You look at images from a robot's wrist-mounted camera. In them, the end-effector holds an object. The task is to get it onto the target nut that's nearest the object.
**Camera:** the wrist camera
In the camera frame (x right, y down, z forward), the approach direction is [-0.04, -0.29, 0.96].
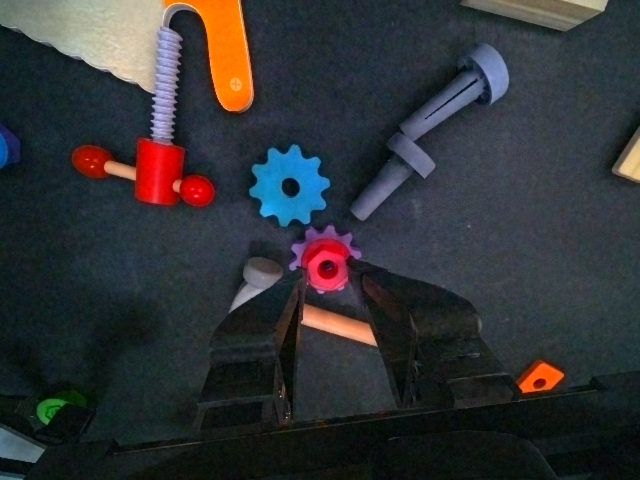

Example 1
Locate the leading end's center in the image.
(326, 262)
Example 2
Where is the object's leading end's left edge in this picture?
(301, 266)
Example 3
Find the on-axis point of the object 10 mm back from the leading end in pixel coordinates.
(327, 267)
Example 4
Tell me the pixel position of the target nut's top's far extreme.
(331, 291)
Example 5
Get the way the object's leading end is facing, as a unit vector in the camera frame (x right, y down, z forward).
[-0.04, -0.29, 0.96]
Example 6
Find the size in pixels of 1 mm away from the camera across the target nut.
1.3
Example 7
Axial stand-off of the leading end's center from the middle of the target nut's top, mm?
0 mm
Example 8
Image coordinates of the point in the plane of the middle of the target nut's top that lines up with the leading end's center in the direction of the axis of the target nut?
(326, 262)
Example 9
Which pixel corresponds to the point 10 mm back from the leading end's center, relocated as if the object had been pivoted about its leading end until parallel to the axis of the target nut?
(327, 267)
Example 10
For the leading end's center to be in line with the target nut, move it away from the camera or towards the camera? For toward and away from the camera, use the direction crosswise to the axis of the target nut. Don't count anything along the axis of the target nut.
Away
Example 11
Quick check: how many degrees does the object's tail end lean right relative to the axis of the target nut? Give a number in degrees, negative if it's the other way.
0
